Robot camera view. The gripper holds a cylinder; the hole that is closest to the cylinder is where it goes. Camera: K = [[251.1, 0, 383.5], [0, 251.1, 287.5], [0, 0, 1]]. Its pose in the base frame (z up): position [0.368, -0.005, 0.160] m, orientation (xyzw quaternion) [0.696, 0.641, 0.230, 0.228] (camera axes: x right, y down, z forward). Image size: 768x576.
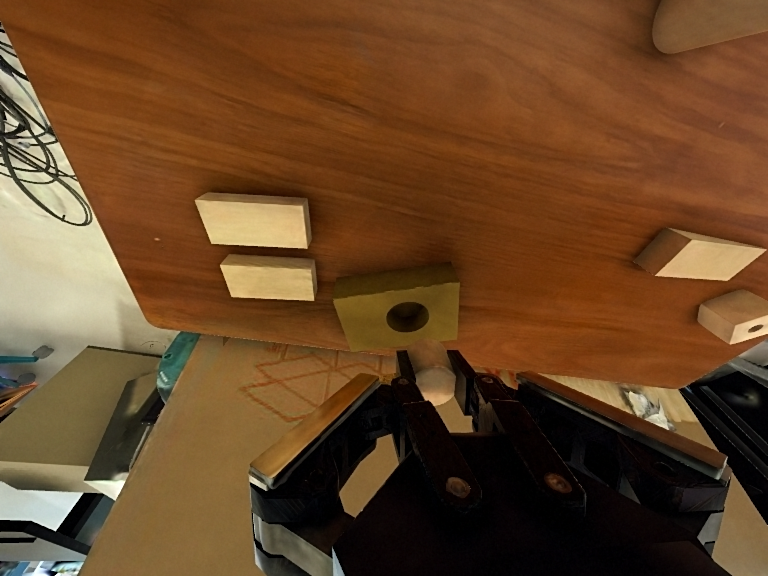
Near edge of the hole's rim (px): (404, 302)
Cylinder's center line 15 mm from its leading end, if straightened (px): (428, 375)
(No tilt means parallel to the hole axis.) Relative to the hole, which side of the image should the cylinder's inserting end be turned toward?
Right
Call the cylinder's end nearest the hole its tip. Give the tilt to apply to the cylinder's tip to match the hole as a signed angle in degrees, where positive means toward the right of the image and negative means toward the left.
+3°
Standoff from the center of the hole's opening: 2.75 cm
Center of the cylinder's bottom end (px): (424, 356)
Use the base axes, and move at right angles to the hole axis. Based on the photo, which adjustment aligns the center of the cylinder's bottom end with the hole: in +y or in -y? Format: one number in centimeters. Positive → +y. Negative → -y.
-0.87
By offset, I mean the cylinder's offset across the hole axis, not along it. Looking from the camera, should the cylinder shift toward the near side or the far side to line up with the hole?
Near side
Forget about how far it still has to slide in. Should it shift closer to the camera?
Yes
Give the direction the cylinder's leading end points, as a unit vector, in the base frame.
[0.29, -0.02, -0.96]
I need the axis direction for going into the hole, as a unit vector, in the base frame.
[0.00, 0.00, -1.00]
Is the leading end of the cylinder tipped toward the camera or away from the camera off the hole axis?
Away
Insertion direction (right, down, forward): [-0.03, -0.61, 0.79]
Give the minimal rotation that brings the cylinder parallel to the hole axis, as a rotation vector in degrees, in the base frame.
[1, 17, 0]
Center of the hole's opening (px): (407, 317)
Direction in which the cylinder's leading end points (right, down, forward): [-0.03, -0.36, 0.93]
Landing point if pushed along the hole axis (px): (419, 326)
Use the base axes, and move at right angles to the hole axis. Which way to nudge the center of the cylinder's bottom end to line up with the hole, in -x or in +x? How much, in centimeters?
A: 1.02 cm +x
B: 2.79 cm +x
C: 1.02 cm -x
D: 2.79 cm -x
C
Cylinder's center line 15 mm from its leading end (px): (429, 370)
